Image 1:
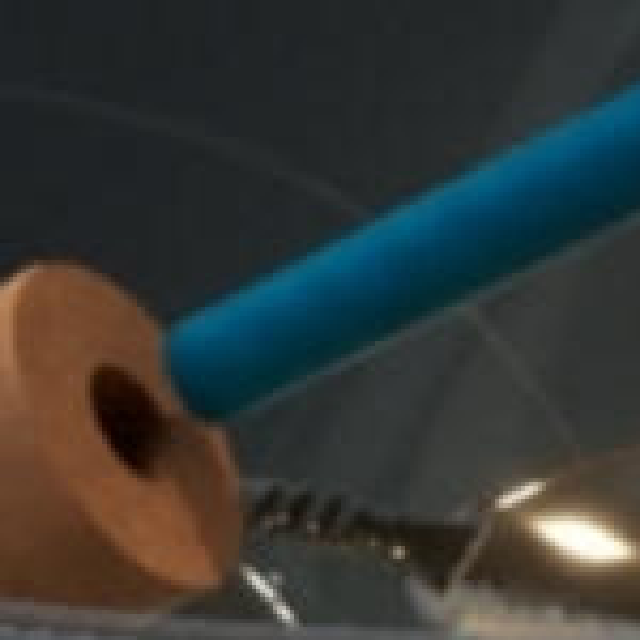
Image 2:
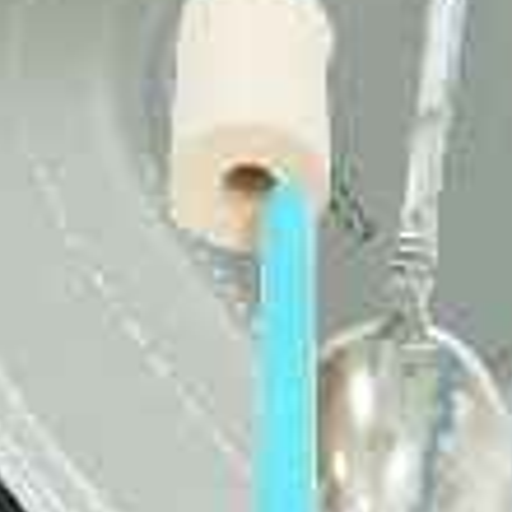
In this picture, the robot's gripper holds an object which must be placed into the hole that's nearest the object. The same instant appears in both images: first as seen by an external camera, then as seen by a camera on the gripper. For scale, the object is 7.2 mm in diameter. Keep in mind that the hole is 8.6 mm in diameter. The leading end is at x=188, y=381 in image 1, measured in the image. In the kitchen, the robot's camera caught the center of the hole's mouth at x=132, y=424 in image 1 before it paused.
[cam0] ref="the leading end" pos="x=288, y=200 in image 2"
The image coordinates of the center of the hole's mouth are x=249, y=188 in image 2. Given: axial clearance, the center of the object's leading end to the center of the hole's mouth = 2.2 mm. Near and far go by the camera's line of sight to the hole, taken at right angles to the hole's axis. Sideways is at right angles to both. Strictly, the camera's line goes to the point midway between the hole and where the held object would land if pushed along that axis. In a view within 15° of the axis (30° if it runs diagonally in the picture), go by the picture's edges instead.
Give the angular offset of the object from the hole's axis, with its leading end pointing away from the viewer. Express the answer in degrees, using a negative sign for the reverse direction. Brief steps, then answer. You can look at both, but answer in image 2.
Leading end at x=288, y=200
50 mm back along its center line: x=285, y=454
If it were straight, that would be at x=290, y=444
The difference has a component of 11.0 px away from the viewer
At about 5.89 px/mm, that's 11.0 / 5.89 = 1.9 mm
Its tail end leans asin(1.9 / 50) = 2° that way, so its leading end points toward the viewer
Final answer: -2
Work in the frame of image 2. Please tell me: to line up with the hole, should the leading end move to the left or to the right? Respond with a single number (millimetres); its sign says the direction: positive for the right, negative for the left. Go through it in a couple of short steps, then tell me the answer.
Leading end at x=288, y=200, hole at x=249, y=188
Gap along the axis ≈ 2.2 mm
Pushed straight in, it lands at x=288, y=191
Its miss has a component of 39.2 px to the right
Scale that way ≈ 6.91 px/mm
Offset = 39.2 / 6.91 = 5.7 mm
Final answer: -5.7
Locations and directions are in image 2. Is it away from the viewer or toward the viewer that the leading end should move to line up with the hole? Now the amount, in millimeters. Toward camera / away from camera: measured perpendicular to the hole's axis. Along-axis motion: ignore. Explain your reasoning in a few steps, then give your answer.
Image 2: leading end at x=288, y=200, hole at x=249, y=188
Image 1: leading end at x=188, y=381, hole at x=132, y=424
Let g be the gap along the axis, d the offset away from image 2's camera, and s the offset to the right in image 2
s ≈ 5.7 mm
In image 2 it looks 1.7 mm out along the axis: 0.59 g + 0.81 d - 0.02 s = 1.7
In image 1 it looks 4.6 mm out along the axis: 0.88 g + 0.1 d + 0.46 s = 4.6
Solving: g = 2.2 mm, d = 0.7 mm
Final answer: 0.7 mm toward
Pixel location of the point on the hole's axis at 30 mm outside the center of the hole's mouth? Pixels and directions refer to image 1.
x=514, y=210
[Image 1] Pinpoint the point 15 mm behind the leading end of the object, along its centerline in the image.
x=374, y=287
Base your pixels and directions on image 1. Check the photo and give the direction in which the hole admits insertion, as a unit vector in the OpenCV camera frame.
[-0.83, 0.37, 0.42]
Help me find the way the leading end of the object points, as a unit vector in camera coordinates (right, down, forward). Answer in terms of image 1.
[-0.85, 0.33, 0.41]
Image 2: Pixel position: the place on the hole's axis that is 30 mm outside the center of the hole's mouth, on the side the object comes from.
x=246, y=322
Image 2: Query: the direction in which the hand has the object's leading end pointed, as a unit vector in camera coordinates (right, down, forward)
[0.04, -0.65, 0.76]
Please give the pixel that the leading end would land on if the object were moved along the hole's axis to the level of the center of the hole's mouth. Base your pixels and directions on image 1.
x=162, y=396
